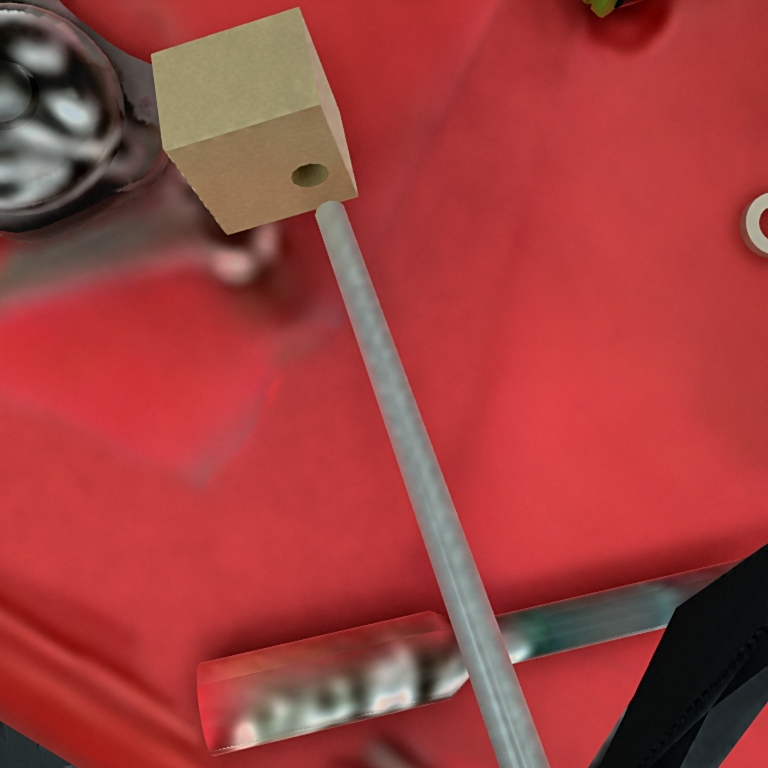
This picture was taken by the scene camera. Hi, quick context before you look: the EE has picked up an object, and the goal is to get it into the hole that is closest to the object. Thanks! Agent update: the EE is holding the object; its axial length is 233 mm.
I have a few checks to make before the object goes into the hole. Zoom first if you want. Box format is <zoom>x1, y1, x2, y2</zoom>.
<zoom>220, 90, 430, 300</zoom>
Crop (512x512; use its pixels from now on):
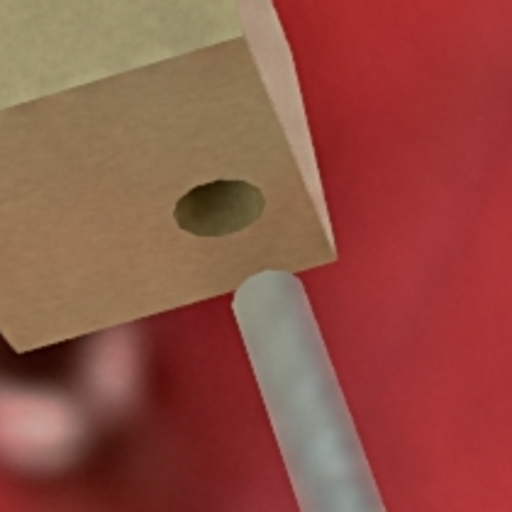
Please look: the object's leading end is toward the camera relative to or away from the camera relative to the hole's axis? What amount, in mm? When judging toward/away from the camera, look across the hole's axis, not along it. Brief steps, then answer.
Leading end at (266, 293), hole at (219, 208)
Gap along the axis ≈ 9.7 mm
Pushed straight in, it lands at (248, 208)
Its miss has a component of 5.1 px away from the camera
Scale that way ≈ 6.41 px/mm
Offset = 5.1 / 6.41 = 0.8 mm
Answer: away, 0.8 mm
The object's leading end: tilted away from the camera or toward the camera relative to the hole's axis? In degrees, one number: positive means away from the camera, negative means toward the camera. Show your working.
If it were straight, the object would be seen about 56° from end-on
It's seen about 42° from end-on
Its tail end leans 56 - 42 = 14° toward the camera, so its leading end points away from the camera
Answer: 14
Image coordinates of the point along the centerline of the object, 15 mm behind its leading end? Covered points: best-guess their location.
(304, 403)
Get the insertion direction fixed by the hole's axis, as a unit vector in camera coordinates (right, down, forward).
[-0.20, -0.91, 0.37]
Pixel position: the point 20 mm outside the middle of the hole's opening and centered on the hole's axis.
(256, 388)
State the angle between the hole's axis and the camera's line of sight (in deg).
54°
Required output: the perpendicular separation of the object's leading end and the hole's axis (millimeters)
2.9 mm
